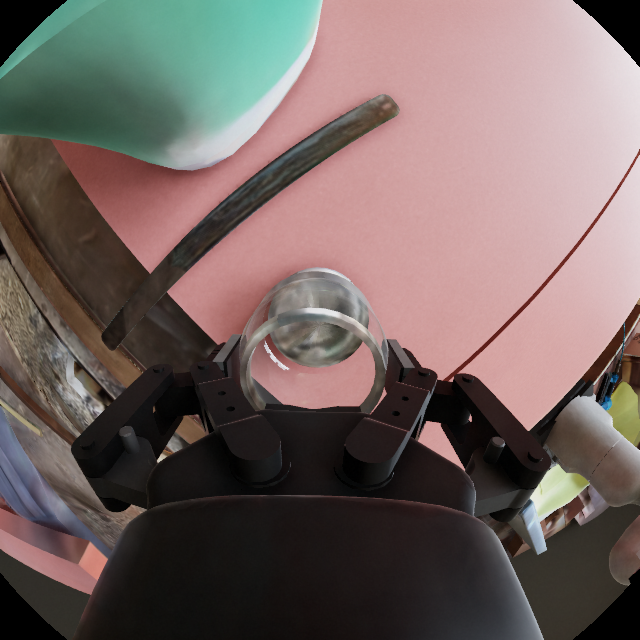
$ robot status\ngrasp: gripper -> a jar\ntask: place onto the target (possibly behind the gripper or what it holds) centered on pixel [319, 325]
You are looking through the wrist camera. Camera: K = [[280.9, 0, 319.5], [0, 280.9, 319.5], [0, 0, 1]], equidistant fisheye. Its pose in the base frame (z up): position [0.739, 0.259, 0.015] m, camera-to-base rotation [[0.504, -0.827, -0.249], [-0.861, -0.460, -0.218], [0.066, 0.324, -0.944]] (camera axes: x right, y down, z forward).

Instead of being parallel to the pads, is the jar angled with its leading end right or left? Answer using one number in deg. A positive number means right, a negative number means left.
1
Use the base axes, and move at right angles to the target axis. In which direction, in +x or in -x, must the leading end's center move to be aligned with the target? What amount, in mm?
+x, 1.6 mm
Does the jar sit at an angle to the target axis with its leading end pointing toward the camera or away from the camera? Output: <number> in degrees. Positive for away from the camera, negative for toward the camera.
-1
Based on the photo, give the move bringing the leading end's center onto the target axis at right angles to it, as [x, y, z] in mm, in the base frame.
[1.6, -2.4, 0.0]
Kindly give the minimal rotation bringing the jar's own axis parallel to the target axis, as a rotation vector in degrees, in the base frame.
[3, 4, 0]
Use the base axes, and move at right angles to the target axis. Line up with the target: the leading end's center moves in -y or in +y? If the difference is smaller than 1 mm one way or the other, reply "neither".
-y
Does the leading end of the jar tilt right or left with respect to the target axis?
right
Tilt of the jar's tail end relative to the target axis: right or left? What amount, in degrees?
left, 4°
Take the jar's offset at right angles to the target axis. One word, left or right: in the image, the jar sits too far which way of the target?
left
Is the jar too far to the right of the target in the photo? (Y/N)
N
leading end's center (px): (315, 328)
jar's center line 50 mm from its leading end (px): (312, 368)
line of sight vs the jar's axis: 23°
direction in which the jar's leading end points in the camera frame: [0.01, -0.35, 0.94]
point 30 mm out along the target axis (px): (322, 343)
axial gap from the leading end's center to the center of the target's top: 6.5 mm
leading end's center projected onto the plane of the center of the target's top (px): (314, 325)
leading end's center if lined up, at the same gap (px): (319, 328)
